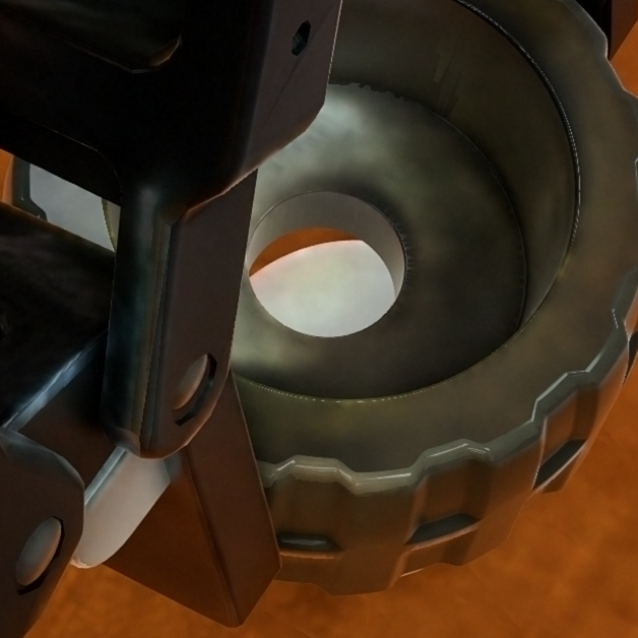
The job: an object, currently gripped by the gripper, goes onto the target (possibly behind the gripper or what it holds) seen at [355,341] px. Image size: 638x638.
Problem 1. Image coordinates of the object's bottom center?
(319, 300)
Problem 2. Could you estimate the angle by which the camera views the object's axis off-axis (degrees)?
22°
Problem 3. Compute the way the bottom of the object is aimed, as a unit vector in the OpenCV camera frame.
[-0.07, 0.36, 0.93]
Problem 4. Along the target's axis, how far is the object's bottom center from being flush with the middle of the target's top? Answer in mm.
5.5 mm
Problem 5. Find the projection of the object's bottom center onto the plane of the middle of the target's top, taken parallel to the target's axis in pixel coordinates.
(320, 324)
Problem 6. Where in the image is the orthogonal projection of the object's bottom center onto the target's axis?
(355, 318)
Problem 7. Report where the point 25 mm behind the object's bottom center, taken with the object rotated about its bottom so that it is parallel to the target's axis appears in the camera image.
(313, 181)
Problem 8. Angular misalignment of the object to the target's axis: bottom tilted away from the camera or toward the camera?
Away
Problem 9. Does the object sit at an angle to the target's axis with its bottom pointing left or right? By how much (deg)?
Left, 5°
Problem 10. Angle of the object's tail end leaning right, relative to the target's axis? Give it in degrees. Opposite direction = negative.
5
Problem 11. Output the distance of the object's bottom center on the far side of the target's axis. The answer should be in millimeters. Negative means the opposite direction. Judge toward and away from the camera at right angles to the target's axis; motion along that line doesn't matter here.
2.1
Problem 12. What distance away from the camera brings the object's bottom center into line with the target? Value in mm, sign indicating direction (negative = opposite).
-2.1
